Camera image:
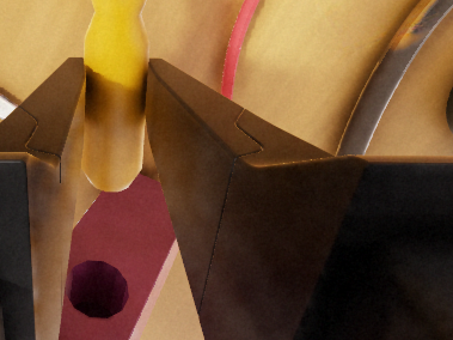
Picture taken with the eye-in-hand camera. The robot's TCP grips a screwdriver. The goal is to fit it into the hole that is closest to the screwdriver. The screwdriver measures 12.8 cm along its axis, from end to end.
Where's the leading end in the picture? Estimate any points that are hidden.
x=110, y=181
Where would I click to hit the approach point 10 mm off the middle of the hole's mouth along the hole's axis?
x=100, y=264
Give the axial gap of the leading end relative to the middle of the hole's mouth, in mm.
34.3
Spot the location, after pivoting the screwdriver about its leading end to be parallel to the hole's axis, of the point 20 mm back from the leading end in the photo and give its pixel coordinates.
x=119, y=121
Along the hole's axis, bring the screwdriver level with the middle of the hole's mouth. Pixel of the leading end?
x=96, y=264
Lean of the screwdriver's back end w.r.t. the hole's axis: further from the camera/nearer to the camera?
further
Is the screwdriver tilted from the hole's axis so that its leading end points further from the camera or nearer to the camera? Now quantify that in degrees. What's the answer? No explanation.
2° nearer
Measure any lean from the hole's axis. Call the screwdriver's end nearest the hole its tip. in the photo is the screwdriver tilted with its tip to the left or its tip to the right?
right
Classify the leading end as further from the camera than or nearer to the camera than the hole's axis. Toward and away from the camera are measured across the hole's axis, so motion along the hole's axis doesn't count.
further
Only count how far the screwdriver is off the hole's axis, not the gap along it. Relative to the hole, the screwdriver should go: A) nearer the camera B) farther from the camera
A
